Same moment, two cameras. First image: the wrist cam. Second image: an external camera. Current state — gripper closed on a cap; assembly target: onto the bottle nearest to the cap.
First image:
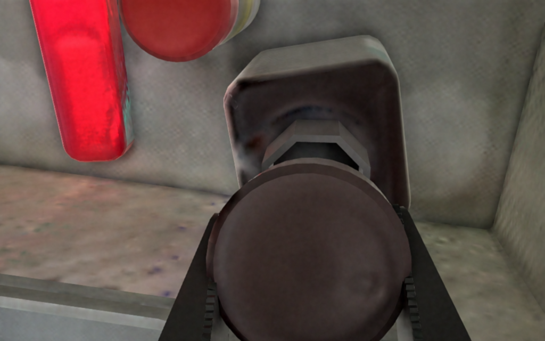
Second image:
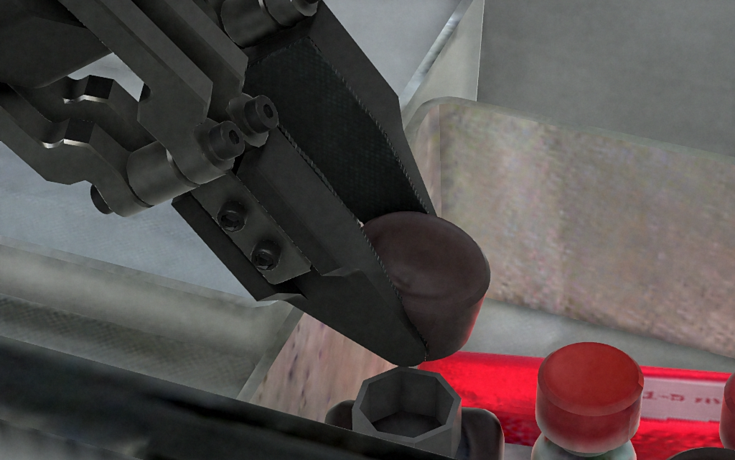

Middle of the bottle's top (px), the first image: [314, 186]
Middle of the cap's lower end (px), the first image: [311, 245]
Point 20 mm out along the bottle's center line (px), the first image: [312, 229]
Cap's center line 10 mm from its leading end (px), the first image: [310, 259]
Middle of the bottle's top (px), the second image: [407, 403]
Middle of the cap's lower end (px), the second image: [404, 311]
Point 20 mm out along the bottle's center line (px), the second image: [406, 331]
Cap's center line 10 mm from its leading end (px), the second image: [417, 276]
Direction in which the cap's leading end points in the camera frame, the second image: [-0.23, 0.70, 0.68]
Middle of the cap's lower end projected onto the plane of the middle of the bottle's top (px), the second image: [405, 402]
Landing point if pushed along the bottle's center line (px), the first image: [313, 188]
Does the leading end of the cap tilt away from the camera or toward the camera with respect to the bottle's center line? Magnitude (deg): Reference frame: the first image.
14.6° away
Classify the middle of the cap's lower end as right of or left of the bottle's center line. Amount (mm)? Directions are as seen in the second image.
0.3 mm left
